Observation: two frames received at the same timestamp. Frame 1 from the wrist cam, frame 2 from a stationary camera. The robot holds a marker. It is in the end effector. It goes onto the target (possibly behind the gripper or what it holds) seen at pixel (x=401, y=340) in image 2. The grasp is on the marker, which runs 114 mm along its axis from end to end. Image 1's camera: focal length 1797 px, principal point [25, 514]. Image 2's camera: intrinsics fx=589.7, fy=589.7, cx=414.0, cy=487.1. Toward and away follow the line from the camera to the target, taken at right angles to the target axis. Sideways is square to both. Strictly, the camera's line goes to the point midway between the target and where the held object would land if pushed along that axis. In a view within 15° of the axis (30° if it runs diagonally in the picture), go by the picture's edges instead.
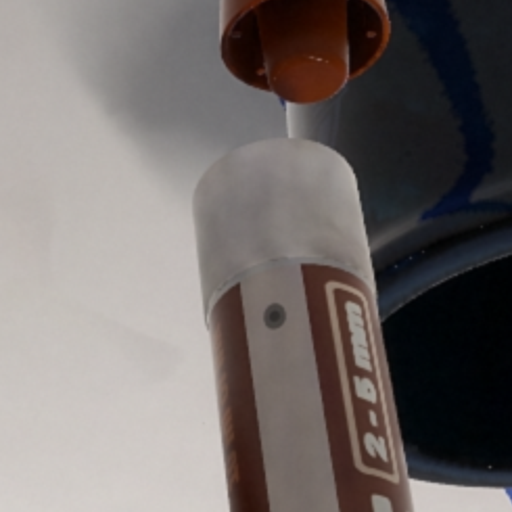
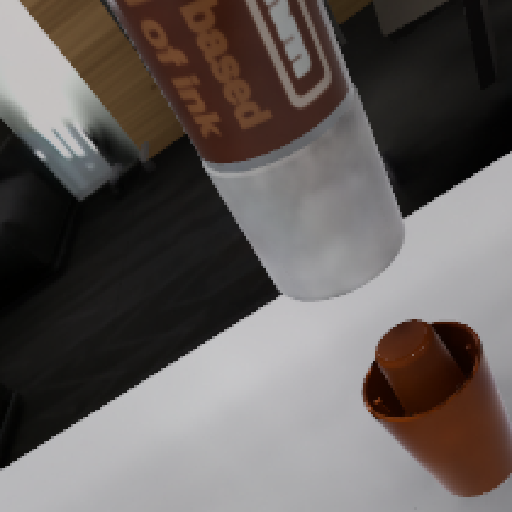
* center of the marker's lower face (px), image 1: [273, 195]
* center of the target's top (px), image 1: [308, 83]
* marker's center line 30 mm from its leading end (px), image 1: [307, 419]
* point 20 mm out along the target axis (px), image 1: [324, 237]
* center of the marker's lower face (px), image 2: [339, 253]
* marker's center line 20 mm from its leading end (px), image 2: [257, 82]
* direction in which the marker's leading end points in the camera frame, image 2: [0.30, 0.53, 0.79]
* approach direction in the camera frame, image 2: [0.43, 0.54, 0.73]
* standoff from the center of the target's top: 0.0120 m
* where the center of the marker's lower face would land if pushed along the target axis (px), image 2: [383, 324]
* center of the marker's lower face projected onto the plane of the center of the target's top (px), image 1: [265, 104]
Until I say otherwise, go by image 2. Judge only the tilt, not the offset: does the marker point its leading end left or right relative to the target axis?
left
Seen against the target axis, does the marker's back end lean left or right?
right
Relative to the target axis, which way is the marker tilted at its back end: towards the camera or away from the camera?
towards
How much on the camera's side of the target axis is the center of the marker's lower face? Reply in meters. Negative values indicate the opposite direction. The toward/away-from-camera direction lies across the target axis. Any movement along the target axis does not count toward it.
-0.0056
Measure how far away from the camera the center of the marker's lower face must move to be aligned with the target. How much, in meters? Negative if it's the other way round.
-0.0056
